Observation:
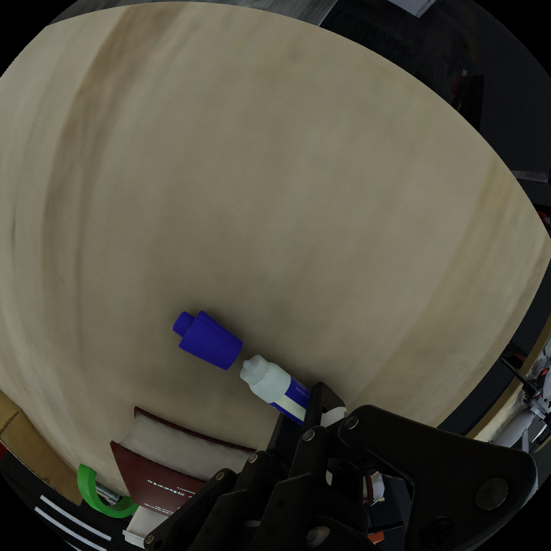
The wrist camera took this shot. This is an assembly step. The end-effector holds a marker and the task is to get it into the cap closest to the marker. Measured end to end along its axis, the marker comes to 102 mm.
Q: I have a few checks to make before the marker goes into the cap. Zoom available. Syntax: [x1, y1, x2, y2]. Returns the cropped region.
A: [190, 300, 350, 460]
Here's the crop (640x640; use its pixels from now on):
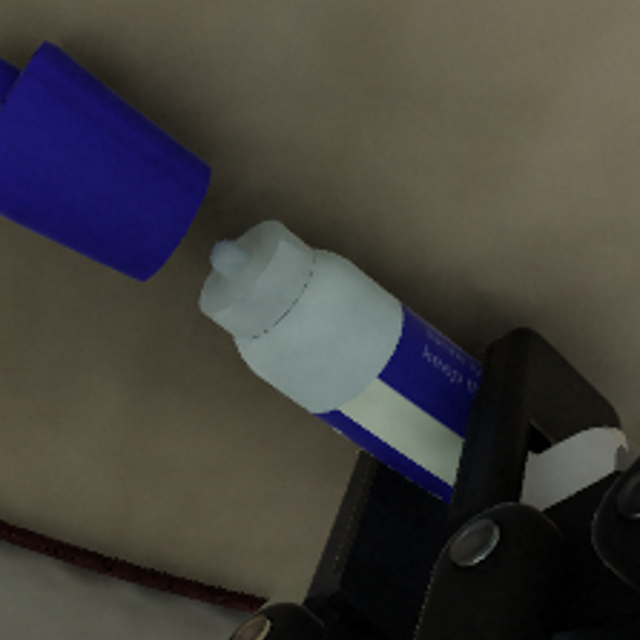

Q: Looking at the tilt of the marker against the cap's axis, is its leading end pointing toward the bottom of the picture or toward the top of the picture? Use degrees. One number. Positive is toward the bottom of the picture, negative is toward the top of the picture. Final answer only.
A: -9

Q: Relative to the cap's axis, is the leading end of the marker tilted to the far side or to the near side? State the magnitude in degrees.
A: 4° to the near side

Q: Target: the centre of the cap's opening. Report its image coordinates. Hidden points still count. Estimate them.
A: [173, 222]

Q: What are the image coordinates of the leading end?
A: [215, 246]

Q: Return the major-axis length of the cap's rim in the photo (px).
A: 123

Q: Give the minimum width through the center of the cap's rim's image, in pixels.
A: 27

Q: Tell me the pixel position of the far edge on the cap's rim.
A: [162, 215]

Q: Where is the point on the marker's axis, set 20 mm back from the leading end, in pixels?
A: [341, 345]

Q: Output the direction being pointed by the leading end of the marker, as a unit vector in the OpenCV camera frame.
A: [-0.69, -0.70, -0.18]

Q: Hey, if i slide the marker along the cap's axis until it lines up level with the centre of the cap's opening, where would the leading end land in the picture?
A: [173, 222]

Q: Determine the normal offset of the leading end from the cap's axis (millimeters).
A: 0.2
